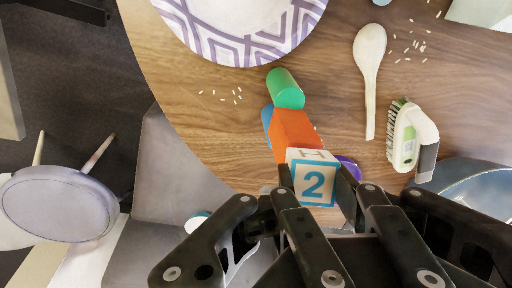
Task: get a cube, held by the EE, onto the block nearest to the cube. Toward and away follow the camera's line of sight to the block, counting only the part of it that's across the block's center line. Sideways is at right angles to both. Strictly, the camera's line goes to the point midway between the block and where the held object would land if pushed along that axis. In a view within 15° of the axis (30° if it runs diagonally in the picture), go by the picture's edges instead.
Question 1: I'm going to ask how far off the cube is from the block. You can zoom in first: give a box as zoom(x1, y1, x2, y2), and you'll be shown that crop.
zoom(260, 140, 360, 240)
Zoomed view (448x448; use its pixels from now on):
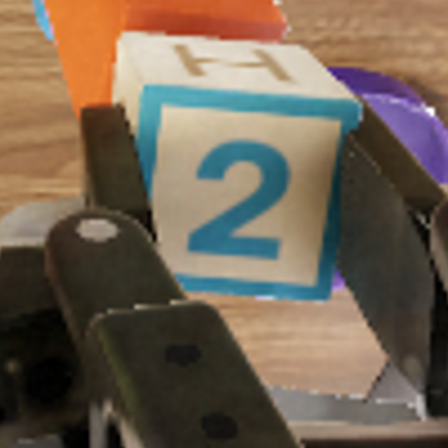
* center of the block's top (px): (183, 84)
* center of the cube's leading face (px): (200, 126)
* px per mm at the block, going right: 5.8
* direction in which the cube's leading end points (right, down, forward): [0.02, -0.23, 0.97]
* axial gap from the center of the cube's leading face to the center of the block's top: 10.6 mm
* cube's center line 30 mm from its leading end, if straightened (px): (257, 261)
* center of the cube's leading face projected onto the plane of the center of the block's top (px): (183, 86)

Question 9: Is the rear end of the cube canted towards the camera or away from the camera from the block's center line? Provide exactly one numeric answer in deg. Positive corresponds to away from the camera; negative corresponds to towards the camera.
-22

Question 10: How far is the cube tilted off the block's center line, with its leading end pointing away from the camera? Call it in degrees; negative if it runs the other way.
+22

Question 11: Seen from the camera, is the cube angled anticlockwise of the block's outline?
Yes

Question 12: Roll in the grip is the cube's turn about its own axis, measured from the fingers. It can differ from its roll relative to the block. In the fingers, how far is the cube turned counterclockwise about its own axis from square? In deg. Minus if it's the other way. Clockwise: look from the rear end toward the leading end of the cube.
-7
